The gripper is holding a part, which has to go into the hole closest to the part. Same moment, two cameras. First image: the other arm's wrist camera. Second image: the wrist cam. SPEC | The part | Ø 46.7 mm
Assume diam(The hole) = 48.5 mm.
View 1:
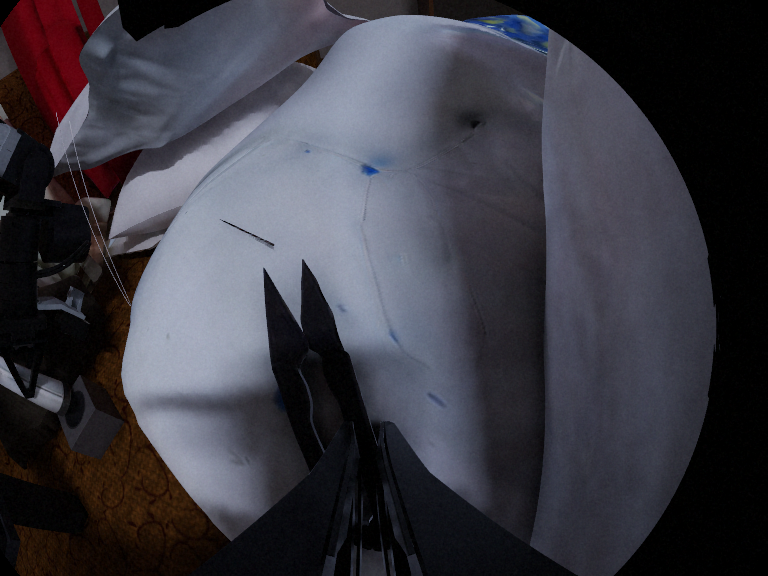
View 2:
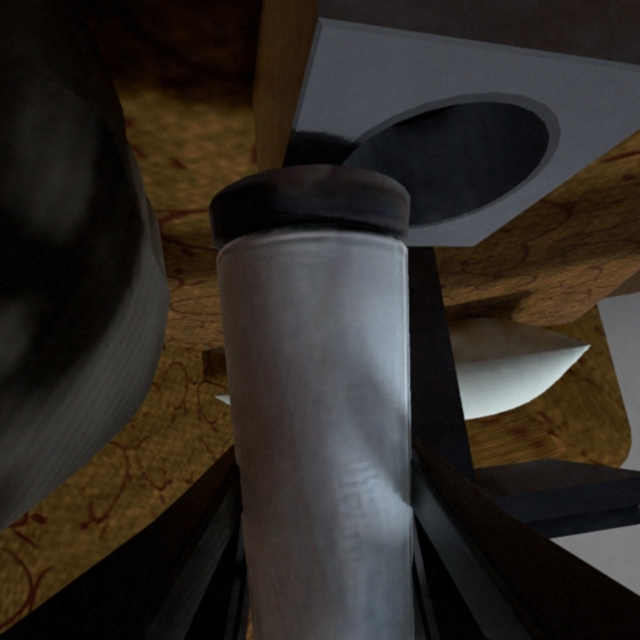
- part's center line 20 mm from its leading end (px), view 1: x=52, y=394
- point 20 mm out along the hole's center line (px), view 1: x=63, y=403
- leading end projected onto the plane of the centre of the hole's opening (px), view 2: x=308, y=195
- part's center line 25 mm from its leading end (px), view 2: x=316, y=318
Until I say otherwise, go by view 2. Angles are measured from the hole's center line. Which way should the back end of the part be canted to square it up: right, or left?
It should be canted right.
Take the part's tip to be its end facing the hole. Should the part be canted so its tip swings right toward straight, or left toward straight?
Left
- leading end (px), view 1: x=63, y=399
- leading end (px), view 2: x=310, y=214
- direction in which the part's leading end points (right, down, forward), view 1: [0.17, 0.51, 0.85]
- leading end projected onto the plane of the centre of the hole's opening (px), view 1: x=66, y=400
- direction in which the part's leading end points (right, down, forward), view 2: [-0.06, -0.99, 0.14]
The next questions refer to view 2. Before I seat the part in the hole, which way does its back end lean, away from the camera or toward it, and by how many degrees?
Away from the camera, by 5 degrees.
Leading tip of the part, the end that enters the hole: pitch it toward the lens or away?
Away
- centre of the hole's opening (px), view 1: x=74, y=409
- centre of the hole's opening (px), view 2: x=433, y=179
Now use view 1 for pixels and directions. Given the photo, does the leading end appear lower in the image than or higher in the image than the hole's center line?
higher
